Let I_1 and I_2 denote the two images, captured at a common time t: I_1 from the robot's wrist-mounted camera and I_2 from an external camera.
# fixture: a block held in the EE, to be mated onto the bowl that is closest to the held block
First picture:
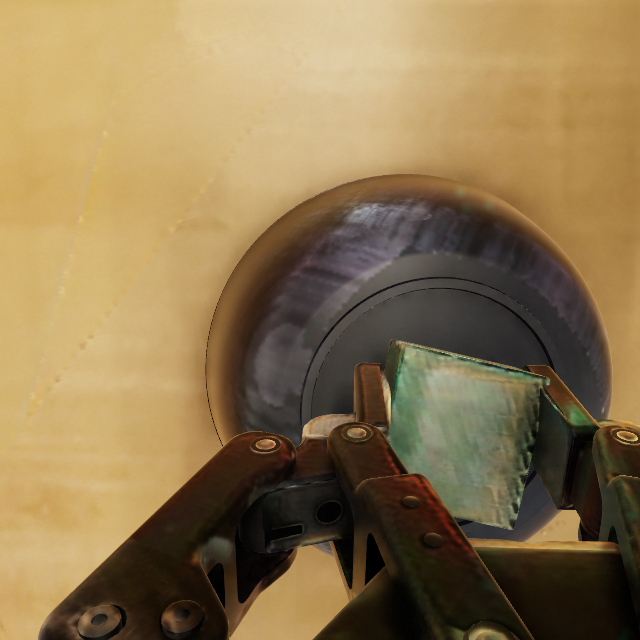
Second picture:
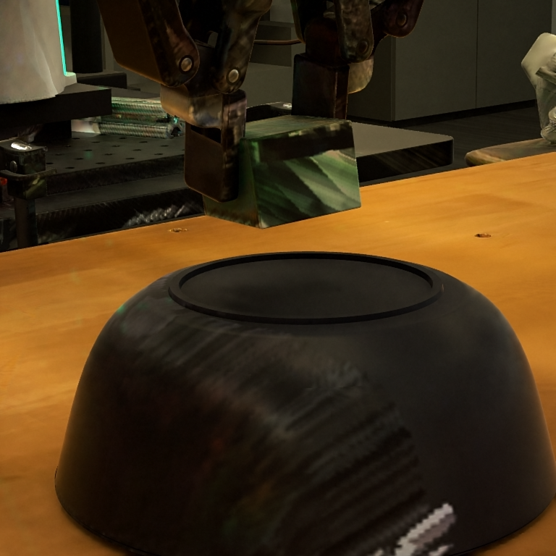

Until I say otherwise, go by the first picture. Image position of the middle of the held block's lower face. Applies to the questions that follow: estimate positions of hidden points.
(437, 417)

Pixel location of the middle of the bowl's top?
(431, 411)

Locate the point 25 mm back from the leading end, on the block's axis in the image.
(454, 438)

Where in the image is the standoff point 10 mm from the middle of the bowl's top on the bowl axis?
(438, 420)

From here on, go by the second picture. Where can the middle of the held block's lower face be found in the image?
(282, 212)

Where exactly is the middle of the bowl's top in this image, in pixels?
(303, 288)

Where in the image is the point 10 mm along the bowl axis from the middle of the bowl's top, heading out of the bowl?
(303, 258)

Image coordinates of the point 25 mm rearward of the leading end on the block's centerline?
(273, 136)

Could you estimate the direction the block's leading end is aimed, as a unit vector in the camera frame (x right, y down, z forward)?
[0.12, 0.97, 0.22]

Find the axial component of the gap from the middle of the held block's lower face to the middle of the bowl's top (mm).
25 mm

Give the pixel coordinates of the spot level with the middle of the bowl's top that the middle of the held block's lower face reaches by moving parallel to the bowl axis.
(283, 286)

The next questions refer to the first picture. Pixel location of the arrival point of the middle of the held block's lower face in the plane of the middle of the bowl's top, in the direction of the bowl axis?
(420, 395)

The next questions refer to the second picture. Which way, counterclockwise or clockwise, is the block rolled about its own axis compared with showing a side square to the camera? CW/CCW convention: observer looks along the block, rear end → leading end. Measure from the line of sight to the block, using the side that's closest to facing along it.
counterclockwise

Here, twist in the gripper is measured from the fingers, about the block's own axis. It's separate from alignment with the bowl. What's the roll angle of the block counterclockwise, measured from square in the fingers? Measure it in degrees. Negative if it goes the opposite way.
-11

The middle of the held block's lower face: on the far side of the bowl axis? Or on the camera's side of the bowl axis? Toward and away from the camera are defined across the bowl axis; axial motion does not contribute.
far side

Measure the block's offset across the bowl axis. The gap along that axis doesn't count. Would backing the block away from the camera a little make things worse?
Yes

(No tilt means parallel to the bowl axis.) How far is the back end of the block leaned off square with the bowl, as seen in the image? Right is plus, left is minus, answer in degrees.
-6°

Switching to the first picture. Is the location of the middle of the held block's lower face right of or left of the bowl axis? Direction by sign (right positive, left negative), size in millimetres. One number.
-4

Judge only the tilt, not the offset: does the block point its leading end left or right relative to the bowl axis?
right
